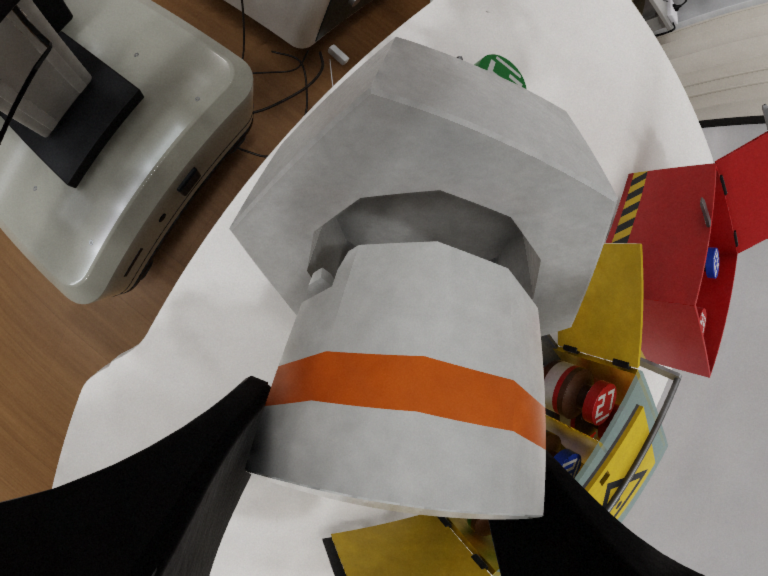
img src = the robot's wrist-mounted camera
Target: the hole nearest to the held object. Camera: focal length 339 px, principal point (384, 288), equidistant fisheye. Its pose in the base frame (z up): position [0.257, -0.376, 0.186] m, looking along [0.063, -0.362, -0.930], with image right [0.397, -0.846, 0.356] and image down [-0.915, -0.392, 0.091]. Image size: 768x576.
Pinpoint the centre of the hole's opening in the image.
(422, 284)

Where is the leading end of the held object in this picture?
(419, 325)

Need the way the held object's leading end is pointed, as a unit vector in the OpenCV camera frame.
[0.17, -0.77, 0.61]

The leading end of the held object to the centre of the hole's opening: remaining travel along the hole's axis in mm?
10.0 mm

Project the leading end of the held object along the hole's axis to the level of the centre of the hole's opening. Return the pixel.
(422, 295)

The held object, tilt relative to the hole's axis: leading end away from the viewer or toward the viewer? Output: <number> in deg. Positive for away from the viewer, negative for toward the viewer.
+3.1

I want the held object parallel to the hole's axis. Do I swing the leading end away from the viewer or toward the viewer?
toward

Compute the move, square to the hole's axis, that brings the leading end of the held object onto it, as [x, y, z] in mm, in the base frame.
[2.4, 3.2, 3.6]

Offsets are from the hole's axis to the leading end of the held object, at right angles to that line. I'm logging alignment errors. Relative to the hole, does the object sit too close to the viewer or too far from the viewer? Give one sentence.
It sits too far from the viewer.

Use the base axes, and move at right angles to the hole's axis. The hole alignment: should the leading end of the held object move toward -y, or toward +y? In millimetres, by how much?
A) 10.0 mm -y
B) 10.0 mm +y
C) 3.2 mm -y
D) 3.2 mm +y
D

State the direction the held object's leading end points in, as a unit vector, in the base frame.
[0.81, -0.06, -0.58]

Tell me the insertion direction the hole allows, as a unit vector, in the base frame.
[0.83, 0.00, -0.56]

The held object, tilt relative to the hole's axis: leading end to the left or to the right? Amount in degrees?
right, 2.4°

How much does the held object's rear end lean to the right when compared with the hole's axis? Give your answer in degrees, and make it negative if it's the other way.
-2.4

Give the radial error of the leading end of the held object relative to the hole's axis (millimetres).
5.3 mm
